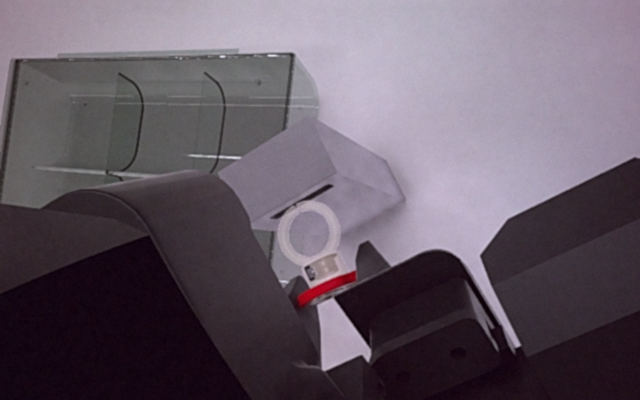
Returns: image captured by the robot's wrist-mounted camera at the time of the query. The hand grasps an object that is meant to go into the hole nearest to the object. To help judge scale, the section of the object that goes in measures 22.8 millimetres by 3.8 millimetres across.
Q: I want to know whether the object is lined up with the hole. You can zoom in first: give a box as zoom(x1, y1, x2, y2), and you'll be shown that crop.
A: zoom(220, 160, 380, 320)
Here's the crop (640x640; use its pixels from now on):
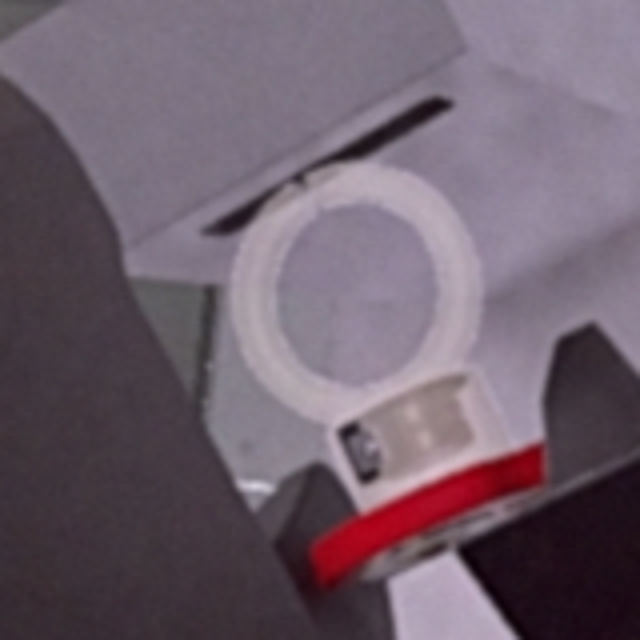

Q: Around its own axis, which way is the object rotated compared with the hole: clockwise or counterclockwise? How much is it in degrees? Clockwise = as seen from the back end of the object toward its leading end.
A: 0.2 degrees clockwise

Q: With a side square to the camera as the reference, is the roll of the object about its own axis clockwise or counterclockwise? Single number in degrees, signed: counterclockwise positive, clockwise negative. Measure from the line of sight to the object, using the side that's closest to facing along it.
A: 19.6

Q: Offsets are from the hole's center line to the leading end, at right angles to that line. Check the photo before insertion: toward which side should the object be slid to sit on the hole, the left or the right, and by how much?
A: The right, 2.3 mm

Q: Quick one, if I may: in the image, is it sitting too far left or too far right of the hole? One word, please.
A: left

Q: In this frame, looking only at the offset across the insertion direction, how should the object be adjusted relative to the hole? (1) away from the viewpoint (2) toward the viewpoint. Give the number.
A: 1

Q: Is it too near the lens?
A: Yes

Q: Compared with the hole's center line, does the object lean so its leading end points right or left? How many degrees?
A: 0.5 degrees right

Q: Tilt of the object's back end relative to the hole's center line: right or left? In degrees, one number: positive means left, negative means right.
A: 0.5
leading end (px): [303, 179]
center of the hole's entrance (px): [326, 168]
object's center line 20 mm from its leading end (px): [395, 383]
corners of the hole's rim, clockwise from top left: [191, 234], [432, 93], [461, 103], [227, 239]
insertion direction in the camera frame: [-0.41, -0.87, 0.26]
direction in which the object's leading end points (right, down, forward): [-0.41, -0.88, 0.26]
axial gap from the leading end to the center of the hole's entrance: 1.4 mm
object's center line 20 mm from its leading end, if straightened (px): [396, 382]
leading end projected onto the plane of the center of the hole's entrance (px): [297, 166]
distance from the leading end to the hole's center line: 5.4 mm
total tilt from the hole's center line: 0.5 degrees
